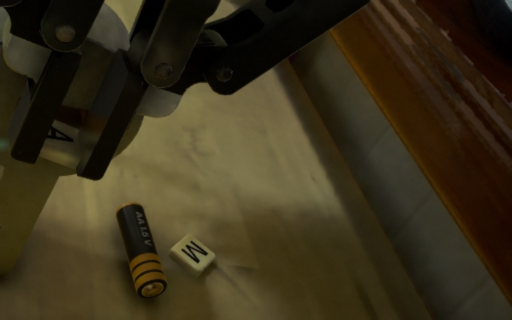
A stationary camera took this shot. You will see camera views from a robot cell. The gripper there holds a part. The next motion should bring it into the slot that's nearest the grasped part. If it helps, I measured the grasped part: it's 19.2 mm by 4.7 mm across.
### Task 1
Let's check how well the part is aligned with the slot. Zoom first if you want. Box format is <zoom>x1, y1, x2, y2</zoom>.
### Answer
<zoom>0, 60, 130, 190</zoom>
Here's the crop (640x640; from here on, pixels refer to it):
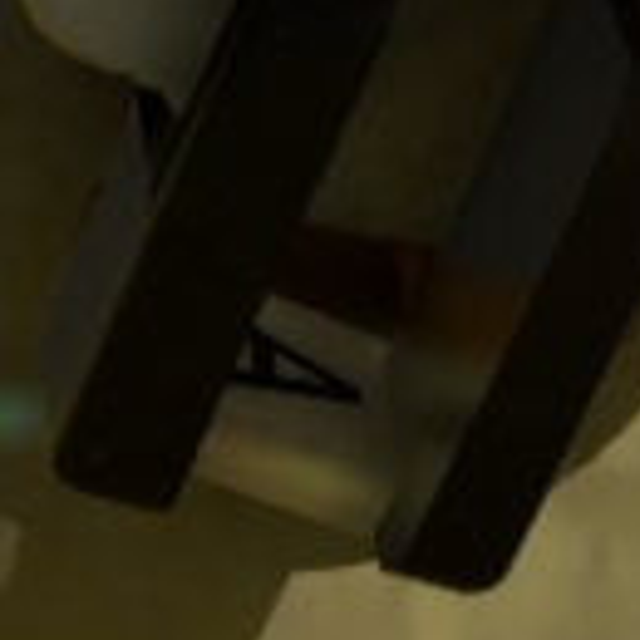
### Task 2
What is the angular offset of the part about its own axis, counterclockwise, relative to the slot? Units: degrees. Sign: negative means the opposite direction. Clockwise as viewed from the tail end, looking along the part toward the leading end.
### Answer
-11
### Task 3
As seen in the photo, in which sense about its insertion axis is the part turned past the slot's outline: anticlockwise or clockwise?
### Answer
clockwise
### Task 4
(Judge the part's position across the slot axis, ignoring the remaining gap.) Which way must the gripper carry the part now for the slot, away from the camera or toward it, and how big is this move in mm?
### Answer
Toward the camera, 3 mm.
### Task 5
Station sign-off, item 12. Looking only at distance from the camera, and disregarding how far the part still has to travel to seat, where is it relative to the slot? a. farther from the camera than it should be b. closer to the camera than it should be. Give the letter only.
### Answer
a
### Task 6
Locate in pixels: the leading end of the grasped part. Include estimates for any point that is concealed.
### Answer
(266, 317)
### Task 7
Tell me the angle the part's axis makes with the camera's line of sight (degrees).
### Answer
32
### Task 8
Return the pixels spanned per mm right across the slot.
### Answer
15.2
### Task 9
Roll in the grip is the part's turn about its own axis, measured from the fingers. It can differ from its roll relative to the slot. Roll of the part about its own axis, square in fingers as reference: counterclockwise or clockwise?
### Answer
clockwise
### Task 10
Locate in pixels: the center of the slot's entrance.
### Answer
(272, 254)
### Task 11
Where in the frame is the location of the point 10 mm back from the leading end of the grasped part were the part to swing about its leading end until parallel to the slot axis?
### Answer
(272, 409)
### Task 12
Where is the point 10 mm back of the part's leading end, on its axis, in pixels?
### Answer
(272, 396)
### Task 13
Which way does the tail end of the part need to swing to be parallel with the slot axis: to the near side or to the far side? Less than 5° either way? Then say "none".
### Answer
far side
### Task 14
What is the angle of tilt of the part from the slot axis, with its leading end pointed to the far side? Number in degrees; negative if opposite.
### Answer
6
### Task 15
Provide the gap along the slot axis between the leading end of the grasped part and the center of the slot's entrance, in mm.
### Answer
3
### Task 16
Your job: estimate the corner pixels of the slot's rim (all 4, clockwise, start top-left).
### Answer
(132, 188), (428, 255), (403, 316), (110, 253)
